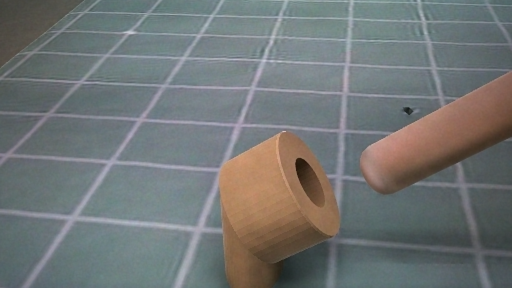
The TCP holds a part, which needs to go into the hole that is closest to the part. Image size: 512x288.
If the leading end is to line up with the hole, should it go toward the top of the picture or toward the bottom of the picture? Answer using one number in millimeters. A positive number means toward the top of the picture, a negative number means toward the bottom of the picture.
5.8
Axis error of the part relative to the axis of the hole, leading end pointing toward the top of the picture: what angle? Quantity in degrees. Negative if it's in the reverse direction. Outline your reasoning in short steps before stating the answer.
Leading end at (369, 175)
30 mm back along its center line: (463, 127)
If it were straight, that would be at (466, 129)
The difference has a component of 2.5 px toward the top of the picture
At about 3.71 px/mm, that's 2.5 / 3.71 = 0.7 mm
Its rear end leans asin(0.7 / 30) = 1° that way, so its leading end points toward the bottom of the picture
Answer: -1
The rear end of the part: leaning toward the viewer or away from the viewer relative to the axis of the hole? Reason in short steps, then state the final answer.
If it were straight, the part would be seen about 76° from end-on
It's seen about 71° from end-on
Its rear end leans 76 - 71 = 5° toward the viewer, so its leading end points away from the viewer
Answer: toward
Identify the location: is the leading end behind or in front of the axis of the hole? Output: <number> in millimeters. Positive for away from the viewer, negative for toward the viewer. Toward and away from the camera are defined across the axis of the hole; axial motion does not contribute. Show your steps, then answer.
Leading end at (369, 175), hole at (310, 182)
Gap along the axis ≈ 15.1 mm
Pushed straight in, it lands at (325, 196)
Its miss has a component of 6.8 px away from the viewer
Scale that way ≈ 1.09 px/mm
Offset = 6.8 / 1.09 = 6.2 mm
Answer: 6.2
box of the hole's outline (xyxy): [295, 157, 324, 207]
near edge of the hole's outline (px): (301, 186)
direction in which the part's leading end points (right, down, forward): [-0.76, 0.45, 0.46]
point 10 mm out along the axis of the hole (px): (339, 167)
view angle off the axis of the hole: 71 degrees
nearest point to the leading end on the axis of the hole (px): (355, 160)
